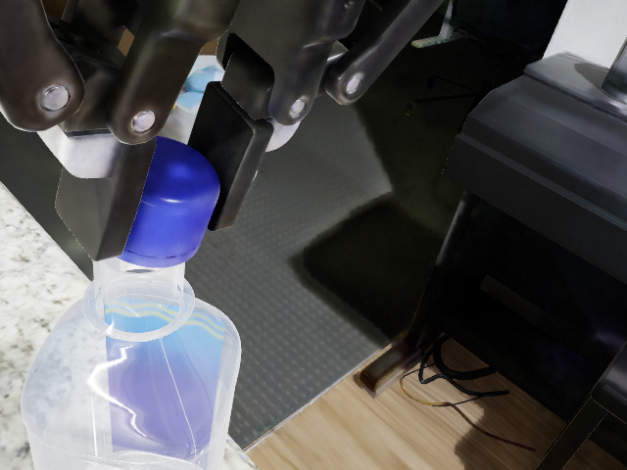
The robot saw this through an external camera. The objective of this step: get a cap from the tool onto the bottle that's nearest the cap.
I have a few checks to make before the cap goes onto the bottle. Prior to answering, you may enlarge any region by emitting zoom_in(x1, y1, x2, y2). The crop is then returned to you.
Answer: zoom_in(30, 150, 210, 330)
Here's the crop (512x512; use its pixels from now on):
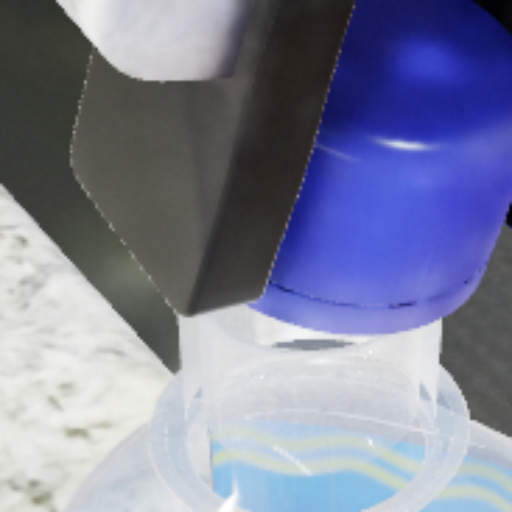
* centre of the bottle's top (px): [312, 275]
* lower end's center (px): [332, 221]
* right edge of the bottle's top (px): [444, 275]
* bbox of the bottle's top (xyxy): [176, 197, 443, 363]
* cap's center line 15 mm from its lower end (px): [369, 105]
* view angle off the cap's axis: 48 degrees
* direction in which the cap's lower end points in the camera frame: [-0.40, 0.70, 0.59]
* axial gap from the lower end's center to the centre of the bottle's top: 6 mm
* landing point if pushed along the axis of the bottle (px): [331, 269]
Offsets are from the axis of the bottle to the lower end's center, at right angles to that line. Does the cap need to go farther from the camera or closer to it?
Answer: Closer to the camera, by 1 mm.
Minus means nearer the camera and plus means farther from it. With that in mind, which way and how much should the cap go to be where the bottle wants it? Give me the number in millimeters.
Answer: -1 mm
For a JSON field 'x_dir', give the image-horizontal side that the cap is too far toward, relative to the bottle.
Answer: right
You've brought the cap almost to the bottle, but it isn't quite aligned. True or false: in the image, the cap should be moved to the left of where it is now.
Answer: True
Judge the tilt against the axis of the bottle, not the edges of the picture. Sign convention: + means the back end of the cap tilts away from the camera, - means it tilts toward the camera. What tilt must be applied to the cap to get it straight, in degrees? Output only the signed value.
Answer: +4
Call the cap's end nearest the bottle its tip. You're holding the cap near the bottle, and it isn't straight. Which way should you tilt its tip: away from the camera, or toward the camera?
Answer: toward
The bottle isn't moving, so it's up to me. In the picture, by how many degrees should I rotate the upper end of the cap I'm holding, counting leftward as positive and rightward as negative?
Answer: 12°
